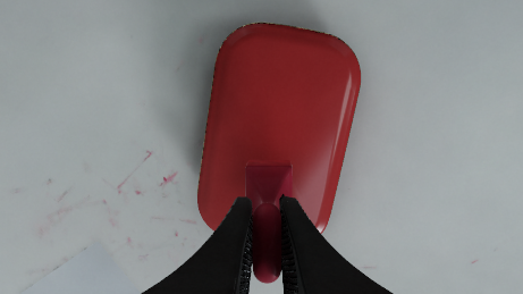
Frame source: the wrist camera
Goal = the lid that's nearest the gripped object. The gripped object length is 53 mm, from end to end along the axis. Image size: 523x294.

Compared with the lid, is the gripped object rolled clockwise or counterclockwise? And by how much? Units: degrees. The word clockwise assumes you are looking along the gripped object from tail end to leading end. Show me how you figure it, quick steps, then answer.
Across its leading end, its midline runs from (248, 199) to (290, 199)
Matched to the lid, that would run from (248, 195) to (290, 203)
So it's rolled about 10° counterclockwise
Answer: Counterclockwise, 10 degrees
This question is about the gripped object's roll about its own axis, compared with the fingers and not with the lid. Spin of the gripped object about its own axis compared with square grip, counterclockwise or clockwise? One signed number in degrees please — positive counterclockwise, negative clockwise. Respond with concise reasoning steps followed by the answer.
Across its leading end, its midline runs from (248, 199) to (290, 199)
Square in the fingers, that would run from (248, 199) to (290, 200)
So it's rolled about 1° counterclockwise
Answer: 1
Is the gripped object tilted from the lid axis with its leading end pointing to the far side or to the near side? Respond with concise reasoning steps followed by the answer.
Leading end at (269, 199)
50 mm back along its center line: (266, 246)
If it were straight, that would be at (263, 258)
The difference has a component of 12.2 px to the near side
At about 2.62 px/mm, that's 12.2 / 2.62 = 4.7 mm
Its tail end leans asin(4.7 / 50) = 5° that way, so its leading end points to the far side
Answer: Far side
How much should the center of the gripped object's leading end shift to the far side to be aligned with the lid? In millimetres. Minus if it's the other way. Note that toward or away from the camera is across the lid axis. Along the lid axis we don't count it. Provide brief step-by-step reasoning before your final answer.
Leading end at (269, 199), lid at (273, 145)
Gap along the axis ≈ 28.0 mm
Pushed straight on, it lands at (271, 180)
Its miss has a component of 34.6 px to the far side
Scale that way ≈ 1.65 px/mm
Offset = 34.6 / 1.65 = 21.0 mm
Answer: -21.0
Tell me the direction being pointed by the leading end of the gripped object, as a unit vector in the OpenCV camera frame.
[0.03, -0.10, 0.99]
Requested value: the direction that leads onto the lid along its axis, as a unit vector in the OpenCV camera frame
[0.05, -0.19, 0.98]
